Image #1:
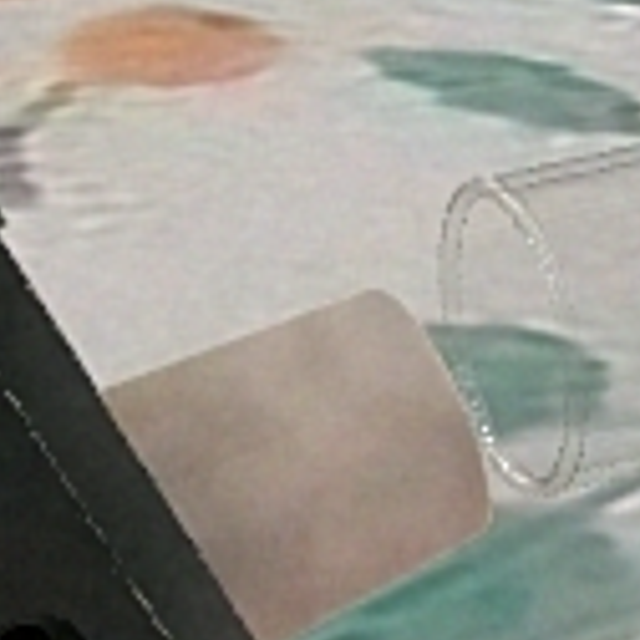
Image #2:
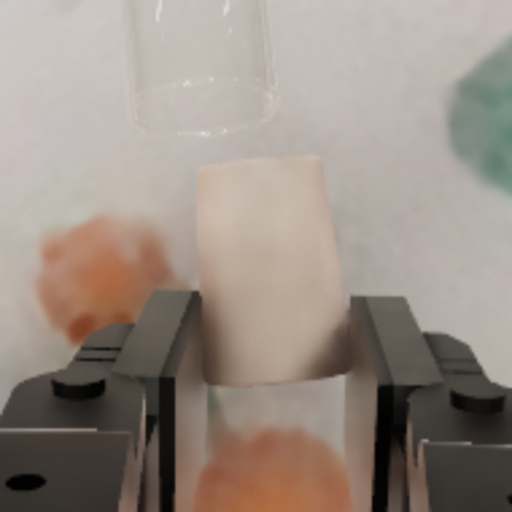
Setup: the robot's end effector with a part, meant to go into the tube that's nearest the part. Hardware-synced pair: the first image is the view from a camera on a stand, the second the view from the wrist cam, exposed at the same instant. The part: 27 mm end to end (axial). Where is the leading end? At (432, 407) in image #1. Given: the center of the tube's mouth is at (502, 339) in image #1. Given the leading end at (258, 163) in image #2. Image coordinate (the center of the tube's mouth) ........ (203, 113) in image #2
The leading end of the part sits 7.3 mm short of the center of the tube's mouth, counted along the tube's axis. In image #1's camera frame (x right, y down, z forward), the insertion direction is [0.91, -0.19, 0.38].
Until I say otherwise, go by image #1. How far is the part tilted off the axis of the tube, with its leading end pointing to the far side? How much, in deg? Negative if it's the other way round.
-6.0
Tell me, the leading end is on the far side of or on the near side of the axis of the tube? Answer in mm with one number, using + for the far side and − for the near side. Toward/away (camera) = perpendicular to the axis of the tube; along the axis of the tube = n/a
-5
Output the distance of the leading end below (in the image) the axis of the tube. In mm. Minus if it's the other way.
3
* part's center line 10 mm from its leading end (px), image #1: (282, 477)
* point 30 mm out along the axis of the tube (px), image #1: (33, 444)
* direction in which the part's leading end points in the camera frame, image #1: [0.88, -0.39, 0.28]
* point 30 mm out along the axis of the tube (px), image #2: (225, 345)
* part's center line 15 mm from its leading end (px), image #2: (269, 281)
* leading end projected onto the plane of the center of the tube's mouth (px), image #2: (252, 108)
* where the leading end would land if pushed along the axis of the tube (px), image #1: (545, 382)
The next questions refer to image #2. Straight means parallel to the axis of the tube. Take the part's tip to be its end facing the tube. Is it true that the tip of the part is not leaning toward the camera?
No
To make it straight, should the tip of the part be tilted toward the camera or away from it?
The tip should be tilted 13.3° away from the camera.
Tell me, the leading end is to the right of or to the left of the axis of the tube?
right
